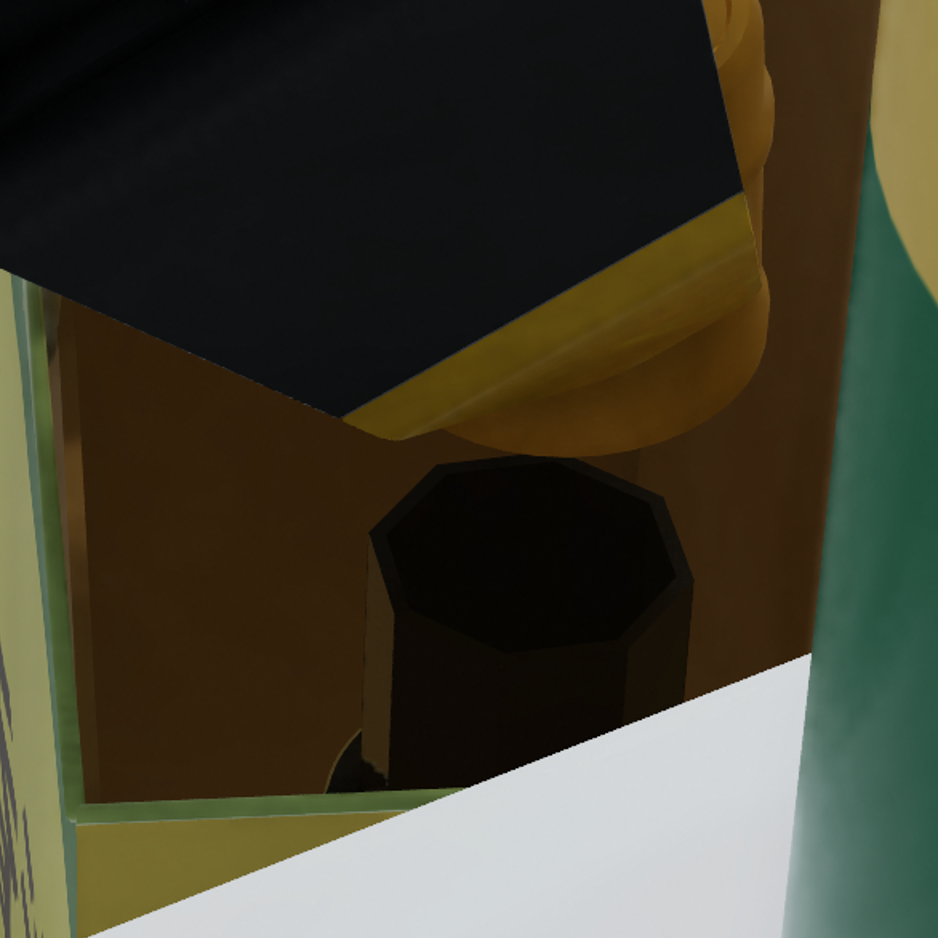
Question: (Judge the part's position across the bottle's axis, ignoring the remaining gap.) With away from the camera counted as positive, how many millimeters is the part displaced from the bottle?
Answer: 6.7 mm
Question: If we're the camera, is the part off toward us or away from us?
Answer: away from us
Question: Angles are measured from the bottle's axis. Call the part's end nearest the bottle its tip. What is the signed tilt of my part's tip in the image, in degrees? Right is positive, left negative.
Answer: 3°
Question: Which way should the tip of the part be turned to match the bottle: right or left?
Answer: Left
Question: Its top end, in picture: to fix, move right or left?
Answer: right
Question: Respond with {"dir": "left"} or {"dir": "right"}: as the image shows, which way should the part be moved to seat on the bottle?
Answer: {"dir": "left"}
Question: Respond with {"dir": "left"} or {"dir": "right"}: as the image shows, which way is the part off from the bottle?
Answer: {"dir": "right"}
